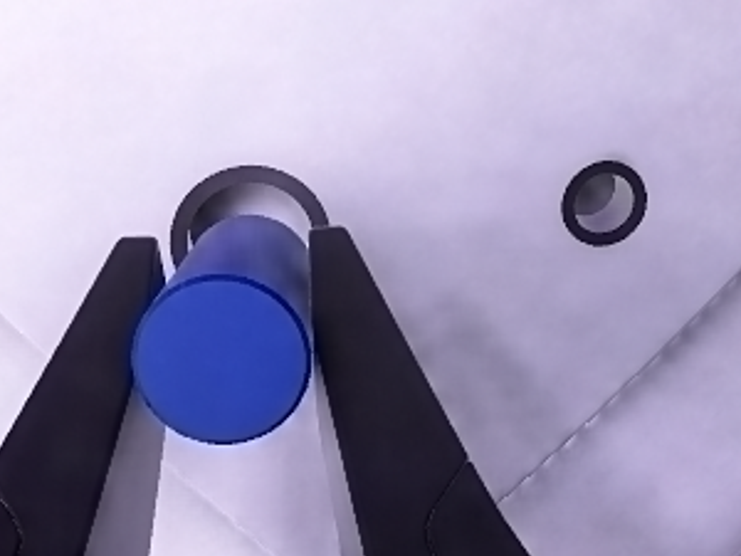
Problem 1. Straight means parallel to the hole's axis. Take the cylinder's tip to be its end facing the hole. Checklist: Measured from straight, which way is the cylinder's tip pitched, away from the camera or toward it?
The tip is pitched 9° away from the camera.

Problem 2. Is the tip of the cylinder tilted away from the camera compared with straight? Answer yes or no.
yes

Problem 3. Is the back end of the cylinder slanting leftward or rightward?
It slants leftward.
